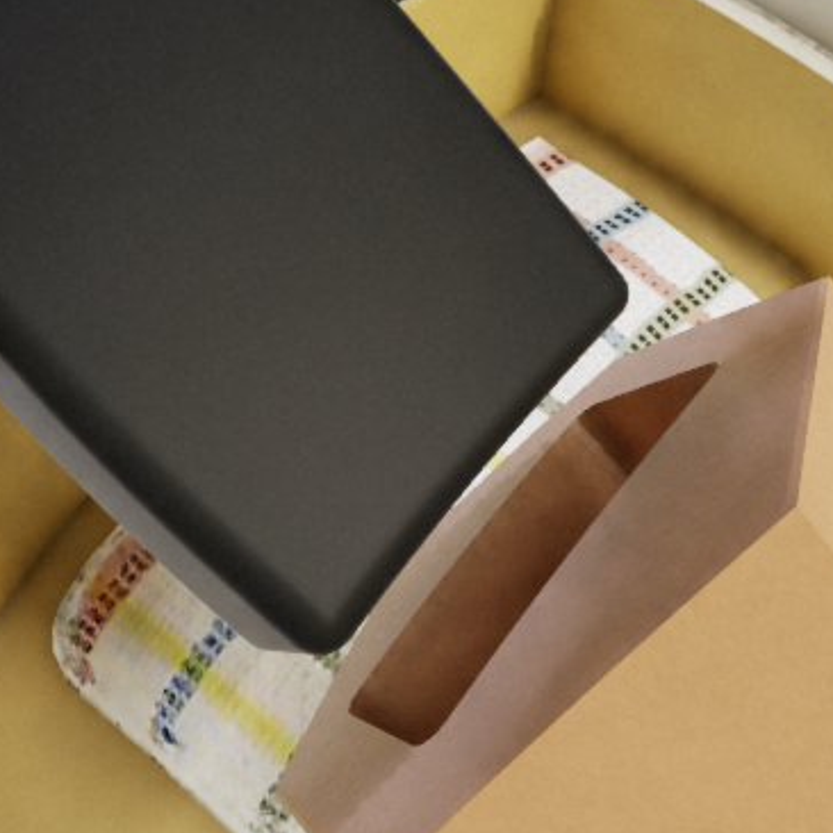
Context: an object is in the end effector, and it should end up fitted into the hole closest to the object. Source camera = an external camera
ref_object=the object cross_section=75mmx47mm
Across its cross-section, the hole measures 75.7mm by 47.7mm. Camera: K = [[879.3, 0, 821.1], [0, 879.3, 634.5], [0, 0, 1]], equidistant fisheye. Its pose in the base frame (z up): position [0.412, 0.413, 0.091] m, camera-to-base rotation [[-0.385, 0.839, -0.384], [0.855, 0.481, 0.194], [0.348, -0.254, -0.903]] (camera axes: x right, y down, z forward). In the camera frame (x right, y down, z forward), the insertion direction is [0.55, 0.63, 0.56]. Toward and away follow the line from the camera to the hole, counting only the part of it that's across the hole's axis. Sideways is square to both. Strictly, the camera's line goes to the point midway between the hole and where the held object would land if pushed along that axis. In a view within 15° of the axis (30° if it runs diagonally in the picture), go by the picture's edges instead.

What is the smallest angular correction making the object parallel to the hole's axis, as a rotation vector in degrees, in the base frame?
[1, 0, 0]
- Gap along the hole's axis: 15.9 mm
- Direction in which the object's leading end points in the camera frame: [0.54, 0.62, 0.57]
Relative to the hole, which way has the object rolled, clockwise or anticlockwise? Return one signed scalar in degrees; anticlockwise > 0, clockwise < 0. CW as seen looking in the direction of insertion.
2.9
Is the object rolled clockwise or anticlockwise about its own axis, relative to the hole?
Anticlockwise
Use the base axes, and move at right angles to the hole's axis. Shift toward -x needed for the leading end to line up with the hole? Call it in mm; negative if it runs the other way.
1.0
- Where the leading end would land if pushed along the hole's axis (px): (509,544)
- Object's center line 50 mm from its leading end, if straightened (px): (229,254)
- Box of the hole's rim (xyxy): [343, 356, 728, 751]
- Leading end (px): (442,478)
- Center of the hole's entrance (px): (518,539)
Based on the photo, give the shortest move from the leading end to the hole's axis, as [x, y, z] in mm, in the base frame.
[-1.0, 1.1, 1.8]
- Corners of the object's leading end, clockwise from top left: (514,364), (642,298), (339,664), (274,655)
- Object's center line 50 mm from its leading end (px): (229,252)
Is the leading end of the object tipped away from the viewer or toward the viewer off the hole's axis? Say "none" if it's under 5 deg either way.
none
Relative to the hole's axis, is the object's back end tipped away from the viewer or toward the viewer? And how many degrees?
Toward, 1.1 deg
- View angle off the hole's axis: 74.4 deg
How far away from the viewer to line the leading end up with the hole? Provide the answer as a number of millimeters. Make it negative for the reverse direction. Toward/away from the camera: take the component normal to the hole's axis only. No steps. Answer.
-1.6
